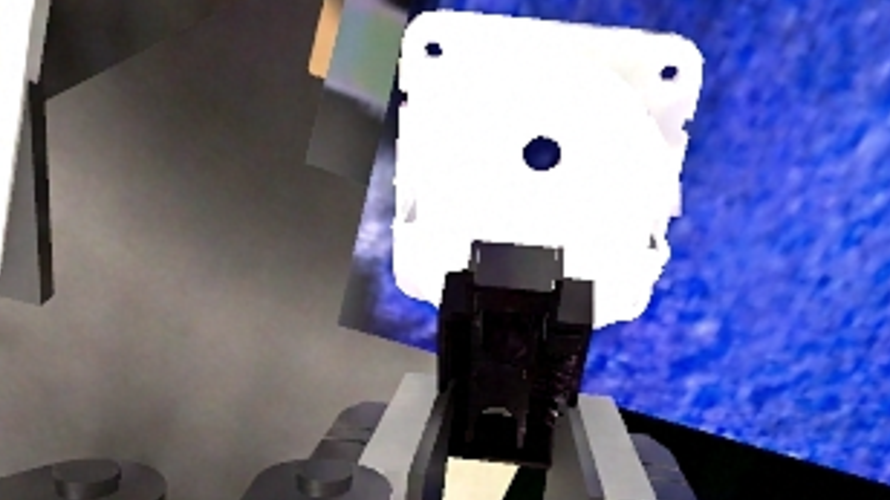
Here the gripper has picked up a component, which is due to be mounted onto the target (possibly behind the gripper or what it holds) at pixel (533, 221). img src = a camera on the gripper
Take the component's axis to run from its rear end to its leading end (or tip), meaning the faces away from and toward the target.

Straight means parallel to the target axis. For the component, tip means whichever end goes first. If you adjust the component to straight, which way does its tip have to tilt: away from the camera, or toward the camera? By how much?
Away from the camera, 16 degrees

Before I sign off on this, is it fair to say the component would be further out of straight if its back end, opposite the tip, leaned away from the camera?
Yes

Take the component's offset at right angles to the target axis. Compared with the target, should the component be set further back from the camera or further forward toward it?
Further forward

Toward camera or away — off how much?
8.6 mm away from the camera.

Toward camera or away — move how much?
8.6 mm toward the camera.

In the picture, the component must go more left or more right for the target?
More right

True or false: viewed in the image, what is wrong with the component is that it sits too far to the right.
False

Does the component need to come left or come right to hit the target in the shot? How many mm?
Right, 1.9 mm
